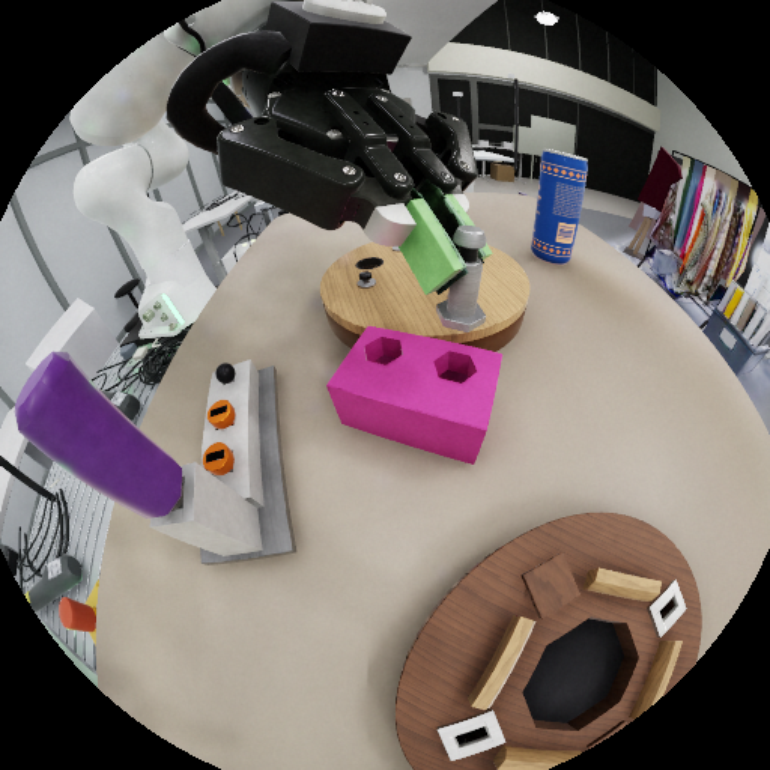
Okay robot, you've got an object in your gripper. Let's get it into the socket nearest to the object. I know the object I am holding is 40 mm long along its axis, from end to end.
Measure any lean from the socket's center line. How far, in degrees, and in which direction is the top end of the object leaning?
3.1° to the right
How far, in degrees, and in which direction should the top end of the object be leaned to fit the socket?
3.1° to the left
